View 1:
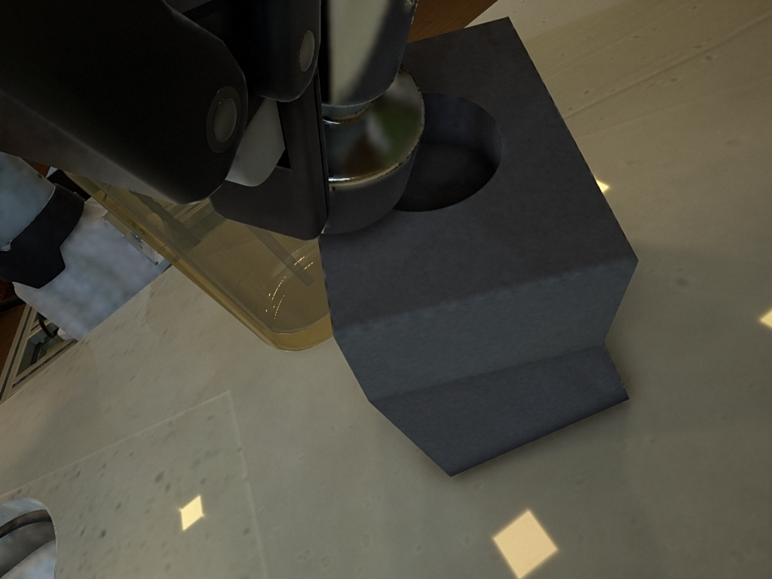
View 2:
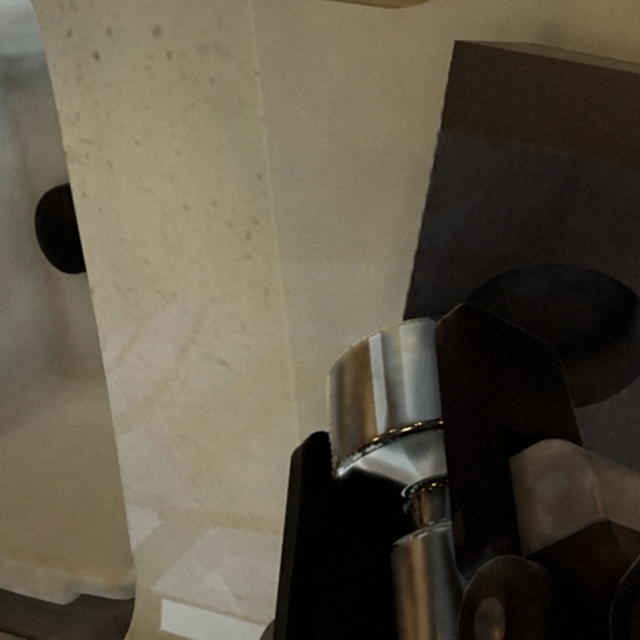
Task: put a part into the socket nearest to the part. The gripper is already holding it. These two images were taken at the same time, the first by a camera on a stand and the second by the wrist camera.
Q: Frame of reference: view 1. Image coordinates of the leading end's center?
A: (325, 162)
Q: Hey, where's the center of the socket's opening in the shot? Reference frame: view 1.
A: (422, 148)
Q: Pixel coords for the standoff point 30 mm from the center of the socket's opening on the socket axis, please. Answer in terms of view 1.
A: (406, 32)
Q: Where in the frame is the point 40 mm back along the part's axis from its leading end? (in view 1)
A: (339, 3)
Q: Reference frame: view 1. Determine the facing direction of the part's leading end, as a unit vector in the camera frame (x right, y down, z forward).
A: [-0.15, 0.39, 0.91]
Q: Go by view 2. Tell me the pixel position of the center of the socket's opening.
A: (551, 342)
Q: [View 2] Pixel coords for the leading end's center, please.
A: (427, 371)
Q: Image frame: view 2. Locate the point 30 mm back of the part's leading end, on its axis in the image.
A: (457, 552)
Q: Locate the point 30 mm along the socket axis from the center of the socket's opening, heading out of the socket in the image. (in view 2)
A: (563, 489)
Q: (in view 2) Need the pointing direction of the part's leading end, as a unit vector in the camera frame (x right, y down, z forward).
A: [-0.13, -0.69, 0.71]
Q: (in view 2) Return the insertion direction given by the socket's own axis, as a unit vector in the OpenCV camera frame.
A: [0.11, -0.53, 0.84]
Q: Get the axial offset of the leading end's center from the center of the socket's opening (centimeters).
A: 0.8 cm
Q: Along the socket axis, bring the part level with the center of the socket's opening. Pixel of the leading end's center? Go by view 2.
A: (431, 338)
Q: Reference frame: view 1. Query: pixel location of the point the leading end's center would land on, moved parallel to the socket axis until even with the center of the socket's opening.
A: (334, 187)
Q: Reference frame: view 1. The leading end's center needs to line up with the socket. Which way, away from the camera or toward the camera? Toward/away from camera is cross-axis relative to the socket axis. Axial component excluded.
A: away
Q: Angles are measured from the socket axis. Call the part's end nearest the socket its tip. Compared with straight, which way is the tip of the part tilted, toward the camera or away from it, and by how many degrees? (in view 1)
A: Away from the camera, 10°
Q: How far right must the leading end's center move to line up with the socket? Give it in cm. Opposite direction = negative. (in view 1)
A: 2.2
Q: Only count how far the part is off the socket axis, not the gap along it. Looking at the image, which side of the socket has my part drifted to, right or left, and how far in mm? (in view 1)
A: Left, 22 mm
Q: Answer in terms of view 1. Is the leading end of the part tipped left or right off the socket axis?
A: left
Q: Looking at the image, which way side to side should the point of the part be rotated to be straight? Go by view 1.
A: Right
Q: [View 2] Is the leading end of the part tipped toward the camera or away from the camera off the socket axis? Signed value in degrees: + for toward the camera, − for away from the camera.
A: 13
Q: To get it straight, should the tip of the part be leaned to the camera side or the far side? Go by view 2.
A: Lean it 13° to the far side.
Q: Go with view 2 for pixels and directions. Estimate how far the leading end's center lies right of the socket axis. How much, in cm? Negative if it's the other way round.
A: -2.2
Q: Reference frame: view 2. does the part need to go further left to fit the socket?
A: no
